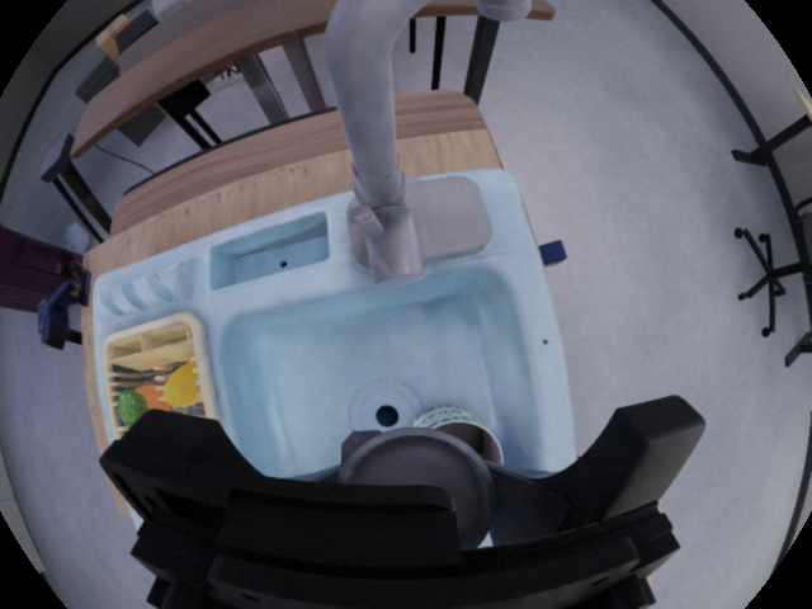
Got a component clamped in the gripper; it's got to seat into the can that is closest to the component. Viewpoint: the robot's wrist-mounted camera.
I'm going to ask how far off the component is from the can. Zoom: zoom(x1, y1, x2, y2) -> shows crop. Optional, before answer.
zoom(210, 250, 550, 590)
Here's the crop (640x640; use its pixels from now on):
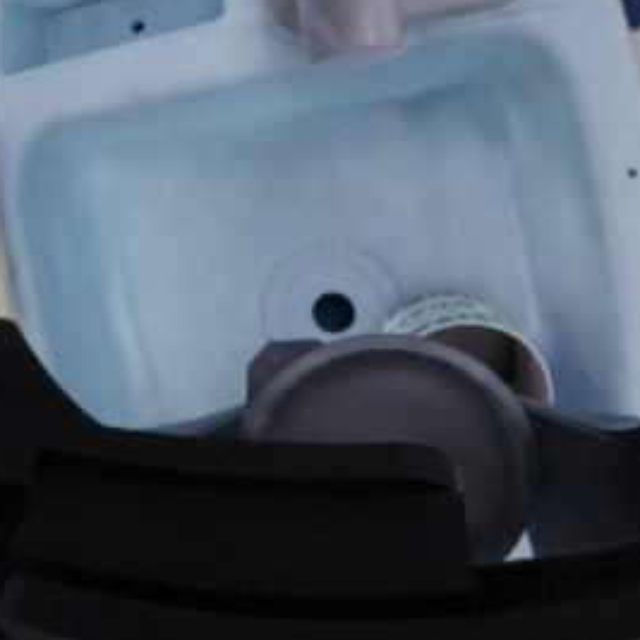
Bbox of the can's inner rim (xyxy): [373, 324, 548, 481]
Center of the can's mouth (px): (463, 407)
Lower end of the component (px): (384, 471)
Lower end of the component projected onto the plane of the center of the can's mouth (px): (382, 379)
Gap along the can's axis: 65.4 mm
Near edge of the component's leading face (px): (357, 352)
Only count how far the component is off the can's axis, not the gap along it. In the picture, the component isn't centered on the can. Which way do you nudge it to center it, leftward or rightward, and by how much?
Rightward, 23.9 mm
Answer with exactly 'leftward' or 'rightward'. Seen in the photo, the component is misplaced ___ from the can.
leftward
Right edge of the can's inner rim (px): (548, 384)
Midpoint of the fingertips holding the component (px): (380, 414)
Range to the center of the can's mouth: 20.6 cm
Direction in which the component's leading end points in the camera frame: [0.02, 0.35, 0.94]
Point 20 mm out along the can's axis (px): (472, 430)
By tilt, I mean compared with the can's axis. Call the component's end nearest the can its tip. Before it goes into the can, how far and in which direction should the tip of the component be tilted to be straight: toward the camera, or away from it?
13° toward the camera
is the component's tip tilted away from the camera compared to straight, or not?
yes
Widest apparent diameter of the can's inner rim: 179 px
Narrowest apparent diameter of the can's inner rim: 155 px
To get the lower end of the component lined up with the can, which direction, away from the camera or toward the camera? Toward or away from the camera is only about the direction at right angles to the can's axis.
Away
